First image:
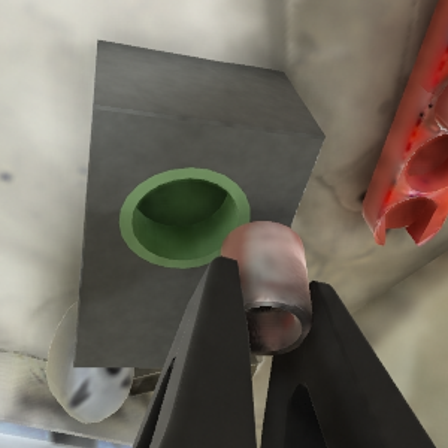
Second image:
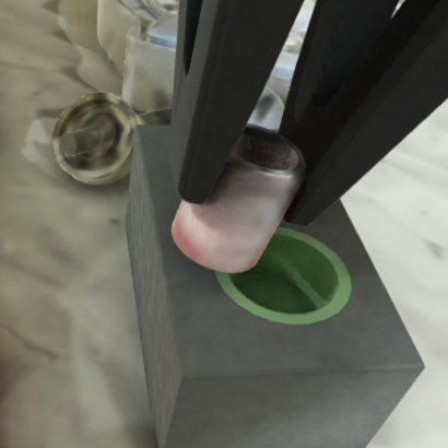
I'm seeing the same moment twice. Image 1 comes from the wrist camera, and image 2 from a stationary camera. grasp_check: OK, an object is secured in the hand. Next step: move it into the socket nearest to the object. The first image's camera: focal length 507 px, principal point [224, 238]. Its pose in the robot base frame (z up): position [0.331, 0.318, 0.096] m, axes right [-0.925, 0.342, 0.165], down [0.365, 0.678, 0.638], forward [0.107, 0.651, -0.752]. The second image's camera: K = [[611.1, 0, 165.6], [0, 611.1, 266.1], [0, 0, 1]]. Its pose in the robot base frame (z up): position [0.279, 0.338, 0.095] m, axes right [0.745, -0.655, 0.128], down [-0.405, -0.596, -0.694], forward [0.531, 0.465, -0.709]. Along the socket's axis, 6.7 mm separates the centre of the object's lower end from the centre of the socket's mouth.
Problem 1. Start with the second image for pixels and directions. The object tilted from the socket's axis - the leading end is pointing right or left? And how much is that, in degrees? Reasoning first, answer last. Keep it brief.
Leading end at [216, 240]
10 mm back along its center line: [240, 187]
If it were straight, that would be at [229, 188]
The difference has a component of 10.0 px right
At about 7.22 px/mm, that's 10.0 / 7.22 = 1.4 mm
Its back end leans asin(1.4 / 10) = 8° that way, so its leading end points left
=> 8 deg left
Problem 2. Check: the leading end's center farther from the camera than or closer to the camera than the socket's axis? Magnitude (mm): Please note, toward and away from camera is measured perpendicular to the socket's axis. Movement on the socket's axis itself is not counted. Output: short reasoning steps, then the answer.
The second image: leading end at [216, 240], socket at [282, 271]
The first image: leading end at [262, 252], socket at [186, 221]
Let g be the gap along the axis, d the offset away from the second image's camera, and s the offset to the right in the second image
s ≈ -11.2 mm
In the second image it looks 0.8 mm out along the axis: 0.74 g + 0.68 d + 0.05 s = 0.8
In the first image it looks 11.7 mm across the axis (right is positive): -0.69 d - 0.72 s = 11.7
Solving: g = 6.7 mm, d = -5.3 mm
=> 5.3 mm closer
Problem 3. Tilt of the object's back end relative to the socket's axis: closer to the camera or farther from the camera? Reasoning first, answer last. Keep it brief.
Leading end at [216, 240]
10 mm back along its center line: [240, 187]
If it were straight, that would be at [229, 188]
The difference has a component of 5.0 px farther from the camera
At about 4.38 px/mm, that's 5.0 / 4.38 = 1.1 mm
Its back end leans asin(1.1 / 10) = 6° that way, so its leading end points closer to the camera
=> farther
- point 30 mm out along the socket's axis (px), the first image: [211, 366]
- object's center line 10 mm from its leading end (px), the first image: [264, 296]
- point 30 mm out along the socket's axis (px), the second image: [345, 107]
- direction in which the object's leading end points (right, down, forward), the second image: [-0.29, 0.72, 0.63]
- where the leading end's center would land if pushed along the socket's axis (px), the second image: [208, 271]
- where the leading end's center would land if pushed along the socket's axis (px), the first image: [253, 227]
